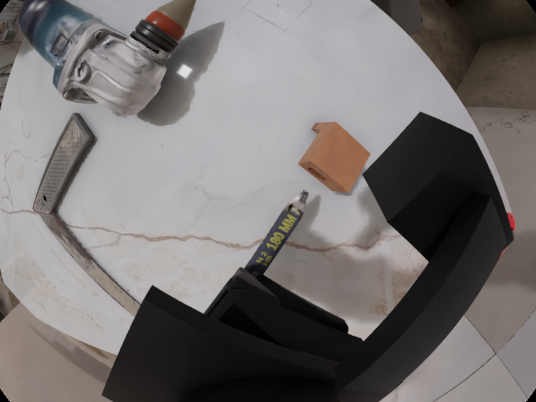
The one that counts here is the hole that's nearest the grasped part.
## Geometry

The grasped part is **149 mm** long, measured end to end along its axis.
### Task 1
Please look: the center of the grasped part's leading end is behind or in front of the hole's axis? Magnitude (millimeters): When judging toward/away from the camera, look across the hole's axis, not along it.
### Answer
Hard to tell from this view: somewhere between 5.0 mm in front and 6.0 mm behind. I'd look again from closer, or from another side.
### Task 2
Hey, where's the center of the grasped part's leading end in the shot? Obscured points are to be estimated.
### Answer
(306, 191)
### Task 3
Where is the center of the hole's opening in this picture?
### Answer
(316, 174)
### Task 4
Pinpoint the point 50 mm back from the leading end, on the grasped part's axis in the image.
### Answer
(265, 253)
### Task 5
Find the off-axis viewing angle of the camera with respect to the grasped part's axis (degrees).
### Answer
81 degrees
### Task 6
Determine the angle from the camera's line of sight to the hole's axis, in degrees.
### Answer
74 degrees
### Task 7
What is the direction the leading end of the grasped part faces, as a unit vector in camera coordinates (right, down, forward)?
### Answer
[0.55, -0.84, 0.02]
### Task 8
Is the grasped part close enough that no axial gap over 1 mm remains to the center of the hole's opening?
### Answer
No
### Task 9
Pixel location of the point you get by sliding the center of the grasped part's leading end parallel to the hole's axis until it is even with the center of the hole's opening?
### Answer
(317, 174)
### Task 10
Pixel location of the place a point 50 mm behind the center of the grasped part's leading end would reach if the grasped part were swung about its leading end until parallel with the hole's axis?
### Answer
(264, 253)
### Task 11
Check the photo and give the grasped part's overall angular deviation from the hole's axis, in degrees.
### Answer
2 degrees
